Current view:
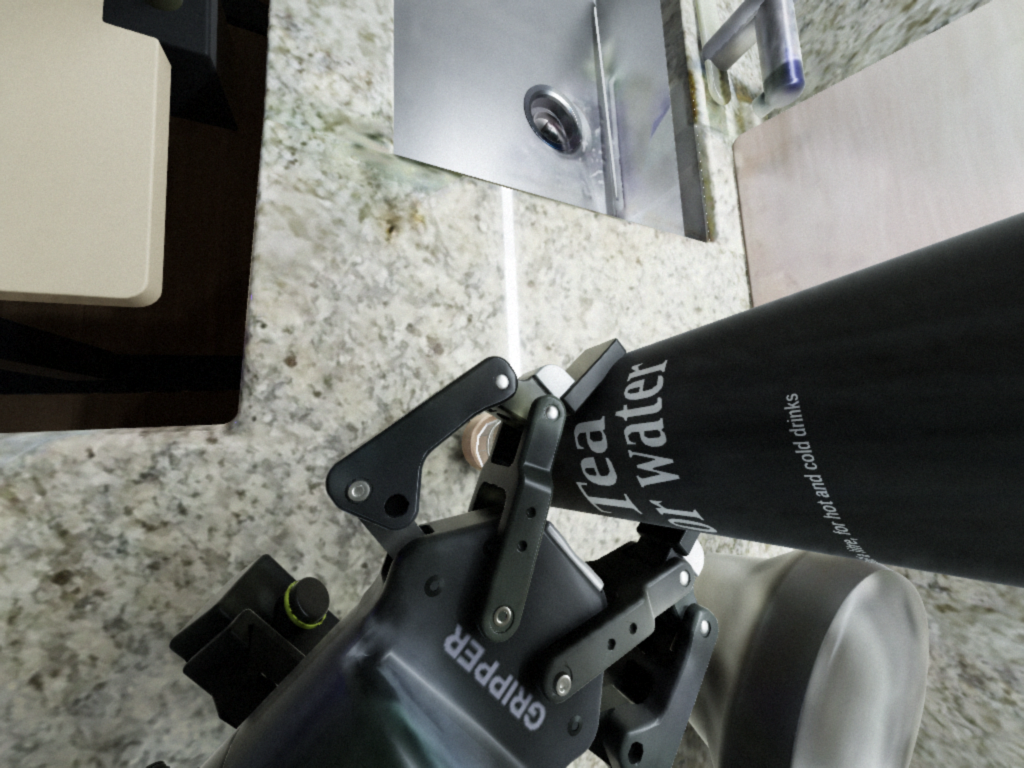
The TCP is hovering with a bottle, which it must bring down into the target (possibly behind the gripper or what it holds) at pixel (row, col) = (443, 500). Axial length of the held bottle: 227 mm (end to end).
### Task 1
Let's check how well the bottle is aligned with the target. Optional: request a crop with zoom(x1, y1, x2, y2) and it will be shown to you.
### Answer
zoom(410, 320, 650, 560)
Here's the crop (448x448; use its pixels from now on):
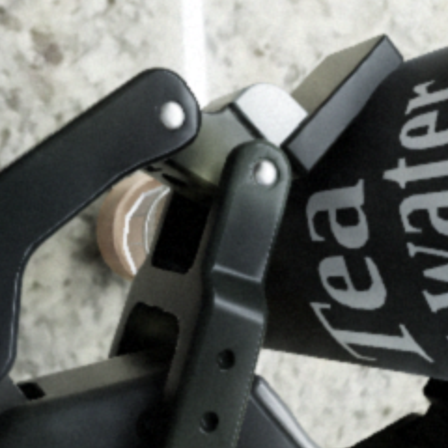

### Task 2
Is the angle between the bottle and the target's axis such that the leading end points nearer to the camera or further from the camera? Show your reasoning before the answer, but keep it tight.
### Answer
Leading end at [171, 237]
50 mm back along its center line: [248, 230]
If it were straight, that would be at [235, 245]
The difference has a component of 11.5 px further from the camera
At about 2.81 px/mm, that's 11.5 / 2.81 = 4.1 mm
Its back end leans asin(4.1 / 50) = 5° that way, so its leading end points nearer to the camera
Final answer: Nearer

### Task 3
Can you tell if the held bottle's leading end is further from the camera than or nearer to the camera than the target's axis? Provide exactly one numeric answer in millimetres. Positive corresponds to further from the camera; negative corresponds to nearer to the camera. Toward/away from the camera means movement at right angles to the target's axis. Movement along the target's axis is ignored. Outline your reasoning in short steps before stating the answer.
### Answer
Leading end at [171, 237], target at [168, 229]
Gap along the axis ≈ 9.1 mm
Pushed straight in, it lands at [162, 236]
Its miss has a component of 5.5 px nearer to the camera
Scale that way ≈ 2.34 px/mm
Offset = 5.5 / 2.34 = 2.4 mm
Final answer: -2.4

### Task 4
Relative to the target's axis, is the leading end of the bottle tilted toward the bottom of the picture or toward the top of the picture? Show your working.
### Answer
Leading end at [171, 237]
50 mm back along its center line: [248, 230]
If it were straight, that would be at [235, 245]
The difference has a component of 16.0 px toward the top of the picture
At about 3.27 px/mm, that's 16.0 / 3.27 = 4.9 mm
Its back end leans asin(4.9 / 50) = 6° that way, so its leading end points toward the bottom of the picture
Final answer: Down

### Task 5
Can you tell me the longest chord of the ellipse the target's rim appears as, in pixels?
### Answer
108 px

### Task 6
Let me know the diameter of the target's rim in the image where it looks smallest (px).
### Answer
96 px

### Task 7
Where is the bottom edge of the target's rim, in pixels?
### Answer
[162, 285]

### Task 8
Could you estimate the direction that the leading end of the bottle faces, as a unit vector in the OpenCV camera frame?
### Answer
[-0.50, 0.20, 0.84]

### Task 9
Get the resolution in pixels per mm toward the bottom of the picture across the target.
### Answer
2.6
